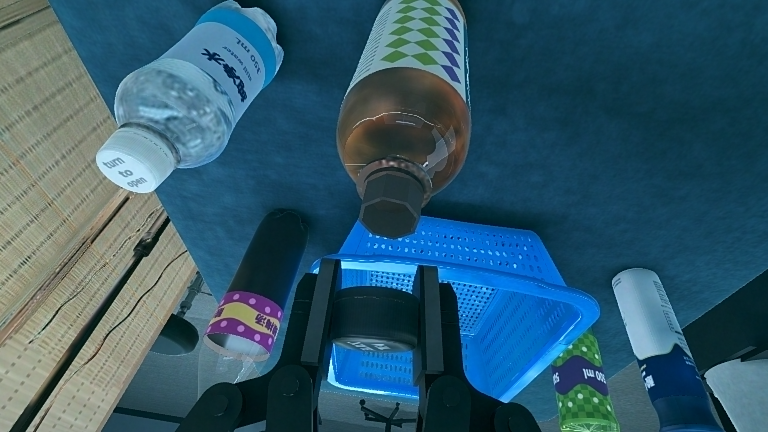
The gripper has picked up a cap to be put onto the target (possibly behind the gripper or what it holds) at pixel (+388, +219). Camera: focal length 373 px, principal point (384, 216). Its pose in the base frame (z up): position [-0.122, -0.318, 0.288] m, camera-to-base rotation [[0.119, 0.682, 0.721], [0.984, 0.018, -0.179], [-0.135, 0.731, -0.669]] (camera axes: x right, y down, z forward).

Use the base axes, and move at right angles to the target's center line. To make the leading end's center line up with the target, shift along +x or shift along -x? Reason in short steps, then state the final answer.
Move right ≈ -0.6 mm, along [0.22, 0.98, 0.00]
Move to the far side ≈ -9.4 mm, along [0.98, -0.22, 0.00]
x: -0.6 × 0.22 + -9.4 × 0.98 = -9.3 mm
=> -x
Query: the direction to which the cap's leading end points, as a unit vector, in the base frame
[-0.25, -0.03, -0.97]
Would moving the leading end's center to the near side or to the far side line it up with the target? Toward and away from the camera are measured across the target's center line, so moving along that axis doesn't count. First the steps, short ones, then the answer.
Leading end at (376, 298), target at (388, 219)
Gap along the axis ≈ 29.6 mm
Pushed straight on, it lands at (387, 234)
Its miss has a component of 15.3 px to the far side
Scale that way ≈ 1.63 px/mm
Offset = 15.3 / 1.63 = 9.4 mm
=> Near side
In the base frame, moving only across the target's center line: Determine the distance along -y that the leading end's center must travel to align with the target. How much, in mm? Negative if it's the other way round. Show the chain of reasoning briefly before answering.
Move right ≈ -0.6 mm, along [0.22, 0.98, 0.00]
Move to the far side ≈ -9.4 mm, along [0.98, -0.22, 0.00]
y: -0.6 × 0.98 + -9.4 × -0.22 = 1.5 mm
=> -1.5
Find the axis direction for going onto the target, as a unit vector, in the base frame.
[0.00, 0.00, -1.00]
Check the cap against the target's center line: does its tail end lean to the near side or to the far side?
Far side
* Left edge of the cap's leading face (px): (334, 295)
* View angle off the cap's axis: 75 degrees
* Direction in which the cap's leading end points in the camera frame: [0.07, -0.88, 0.47]
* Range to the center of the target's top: 14.5 cm
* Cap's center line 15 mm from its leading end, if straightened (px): (370, 338)
